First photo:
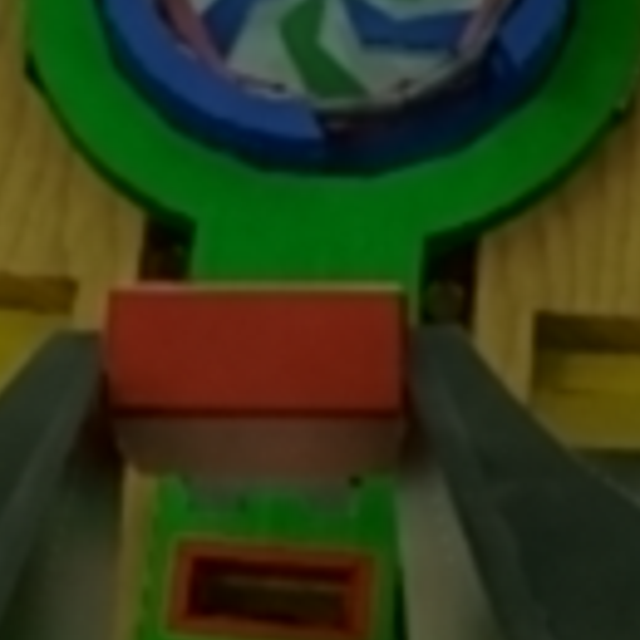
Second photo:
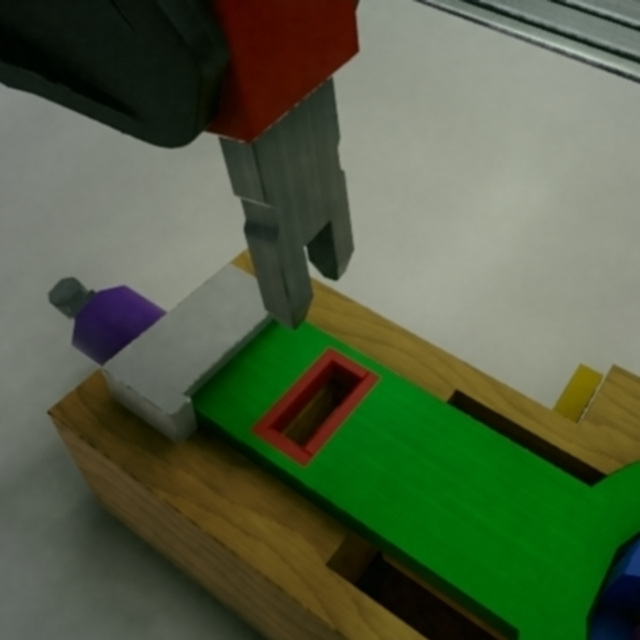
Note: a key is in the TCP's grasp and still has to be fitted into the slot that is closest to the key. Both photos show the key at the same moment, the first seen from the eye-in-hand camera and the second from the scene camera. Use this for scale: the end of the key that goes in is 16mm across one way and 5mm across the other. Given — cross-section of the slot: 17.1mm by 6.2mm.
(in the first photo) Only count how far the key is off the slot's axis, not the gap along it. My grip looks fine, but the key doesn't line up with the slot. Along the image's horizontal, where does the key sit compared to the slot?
To the right of it.
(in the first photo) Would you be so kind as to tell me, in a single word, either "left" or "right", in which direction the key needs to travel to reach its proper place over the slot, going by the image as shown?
left
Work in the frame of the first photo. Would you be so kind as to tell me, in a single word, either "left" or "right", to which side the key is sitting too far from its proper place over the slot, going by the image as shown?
right
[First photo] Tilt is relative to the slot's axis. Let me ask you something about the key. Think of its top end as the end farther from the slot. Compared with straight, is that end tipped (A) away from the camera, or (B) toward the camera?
B
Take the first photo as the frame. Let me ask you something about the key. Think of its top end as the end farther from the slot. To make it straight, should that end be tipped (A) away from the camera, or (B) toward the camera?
A
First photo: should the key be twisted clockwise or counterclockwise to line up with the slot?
clockwise
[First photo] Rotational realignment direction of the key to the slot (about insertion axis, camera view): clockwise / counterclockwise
clockwise
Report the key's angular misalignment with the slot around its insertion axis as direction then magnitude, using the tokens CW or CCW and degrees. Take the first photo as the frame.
CCW 5
